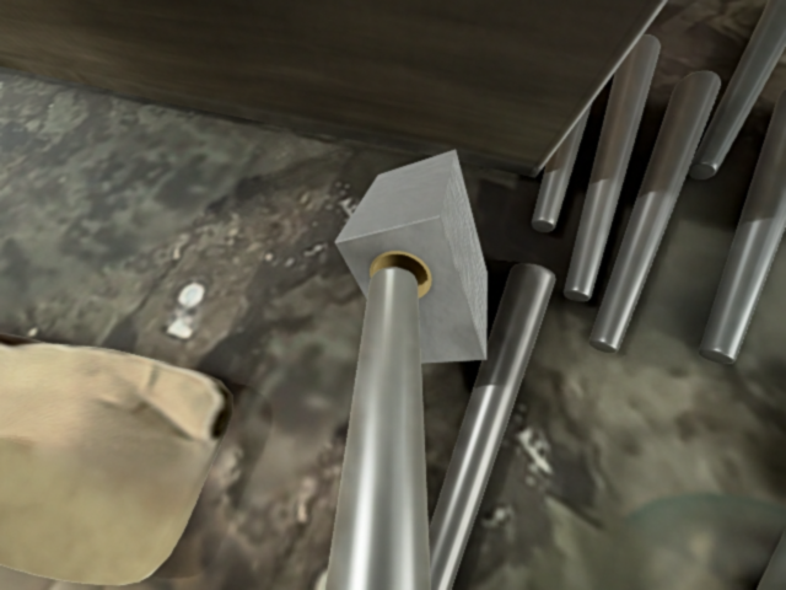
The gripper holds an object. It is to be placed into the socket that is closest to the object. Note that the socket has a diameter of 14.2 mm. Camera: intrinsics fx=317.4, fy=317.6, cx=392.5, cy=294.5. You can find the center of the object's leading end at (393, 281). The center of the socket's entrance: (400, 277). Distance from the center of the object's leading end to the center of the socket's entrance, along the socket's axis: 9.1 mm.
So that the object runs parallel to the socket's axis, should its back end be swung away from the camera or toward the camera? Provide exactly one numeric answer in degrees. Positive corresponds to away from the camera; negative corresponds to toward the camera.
-8
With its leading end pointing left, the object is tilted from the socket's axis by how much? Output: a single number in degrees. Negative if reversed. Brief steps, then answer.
Leading end at (393, 281)
30 mm back along its center line: (386, 424)
If it were straight, that would be at (350, 406)
The difference has a component of 41.4 px right
At about 6.43 px/mm, that's 41.4 / 6.43 = 6.4 mm
Its back end leans asin(6.4 / 30) = 12° that way, so its leading end points left
Answer: 12
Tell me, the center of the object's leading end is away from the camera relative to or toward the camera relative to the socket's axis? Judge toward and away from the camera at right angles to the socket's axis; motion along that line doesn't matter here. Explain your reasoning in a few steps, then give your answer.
Leading end at (393, 281), socket at (400, 277)
Gap along the axis ≈ 9.1 mm
Pushed straight in, it lands at (402, 257)
Its miss has a component of 20.0 px toward the camera
Scale that way ≈ 3.19 px/mm
Offset = 20.0 / 3.19 = 6.3 mm
Answer: toward
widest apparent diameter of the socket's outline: 56 px
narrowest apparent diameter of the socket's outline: 43 px
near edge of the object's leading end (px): (399, 265)
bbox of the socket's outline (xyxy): [373, 254, 428, 298]
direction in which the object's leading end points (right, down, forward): [0.04, -0.80, 0.60]
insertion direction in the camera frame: [0.22, -0.66, 0.72]
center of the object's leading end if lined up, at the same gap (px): (392, 301)
